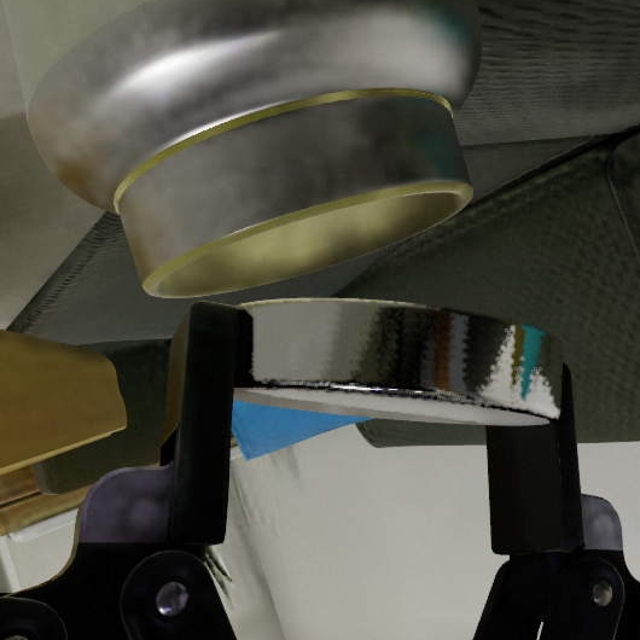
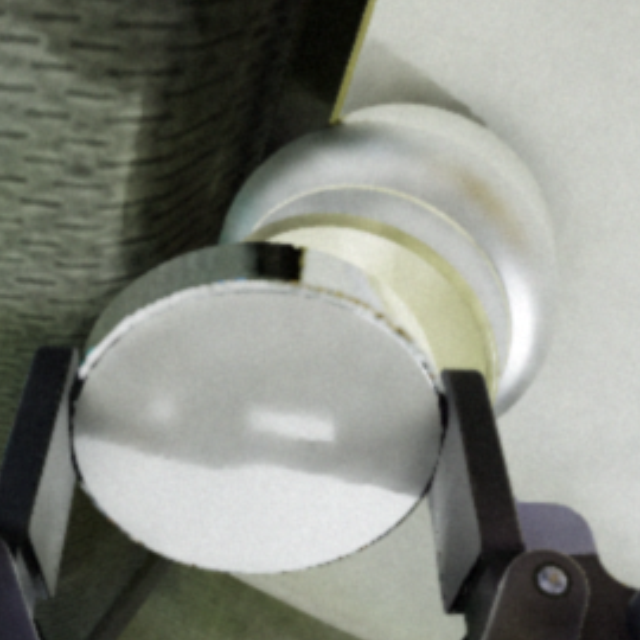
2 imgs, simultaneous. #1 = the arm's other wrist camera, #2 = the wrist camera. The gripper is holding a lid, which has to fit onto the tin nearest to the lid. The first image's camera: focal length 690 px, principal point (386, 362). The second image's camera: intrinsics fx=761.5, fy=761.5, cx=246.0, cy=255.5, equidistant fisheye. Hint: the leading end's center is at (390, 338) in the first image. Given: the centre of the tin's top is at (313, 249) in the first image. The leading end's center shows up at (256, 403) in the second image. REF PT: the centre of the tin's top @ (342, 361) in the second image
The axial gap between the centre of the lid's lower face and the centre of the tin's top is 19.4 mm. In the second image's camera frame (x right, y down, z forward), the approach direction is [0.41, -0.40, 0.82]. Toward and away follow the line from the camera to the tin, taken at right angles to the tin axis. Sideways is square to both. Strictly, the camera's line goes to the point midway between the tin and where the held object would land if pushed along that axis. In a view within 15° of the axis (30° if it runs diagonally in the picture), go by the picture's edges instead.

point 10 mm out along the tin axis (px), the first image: (330, 302)
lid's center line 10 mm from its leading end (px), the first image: (385, 390)
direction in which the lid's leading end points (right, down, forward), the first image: [0.08, -0.99, 0.13]
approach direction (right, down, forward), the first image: [-0.29, -0.96, -0.03]
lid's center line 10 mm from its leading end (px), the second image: (257, 439)
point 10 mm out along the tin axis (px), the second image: (325, 389)
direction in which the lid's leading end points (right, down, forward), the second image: [0.01, -0.44, 0.90]
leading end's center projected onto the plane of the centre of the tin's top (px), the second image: (296, 349)
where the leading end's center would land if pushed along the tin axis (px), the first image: (359, 239)
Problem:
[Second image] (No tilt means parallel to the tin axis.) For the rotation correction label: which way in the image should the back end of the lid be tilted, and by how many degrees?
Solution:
Left, 22°
